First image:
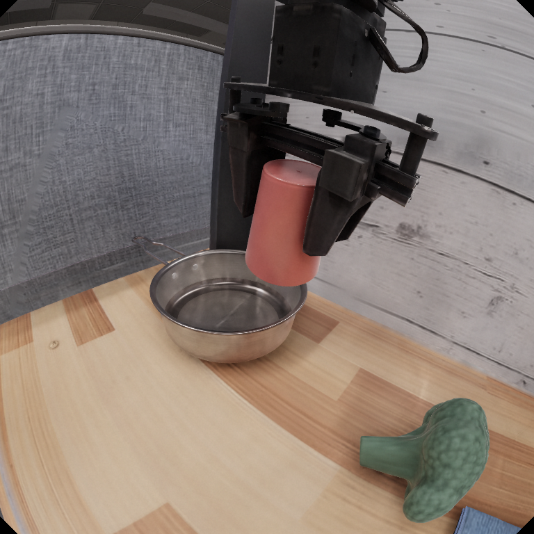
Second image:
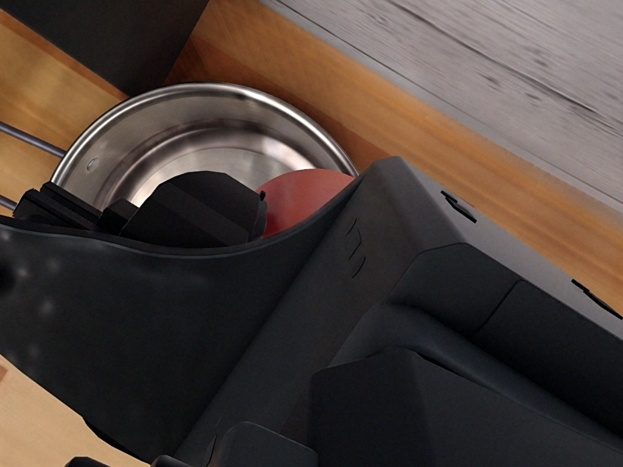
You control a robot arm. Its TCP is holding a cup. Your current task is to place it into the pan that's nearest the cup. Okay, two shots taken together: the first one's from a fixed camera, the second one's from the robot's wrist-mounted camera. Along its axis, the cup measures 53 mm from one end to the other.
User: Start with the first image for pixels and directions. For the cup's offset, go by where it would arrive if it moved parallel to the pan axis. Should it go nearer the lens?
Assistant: No
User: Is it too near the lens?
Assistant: Yes
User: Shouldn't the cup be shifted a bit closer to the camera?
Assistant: No
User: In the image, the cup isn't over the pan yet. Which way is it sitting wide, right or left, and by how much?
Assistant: Right, 31.0 mm
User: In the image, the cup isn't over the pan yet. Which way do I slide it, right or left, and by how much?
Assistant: Left, 31.0 mm
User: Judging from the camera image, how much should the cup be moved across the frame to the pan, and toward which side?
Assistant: 31.0 mm toward the left
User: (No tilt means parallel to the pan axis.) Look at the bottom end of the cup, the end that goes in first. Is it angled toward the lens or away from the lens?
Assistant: away
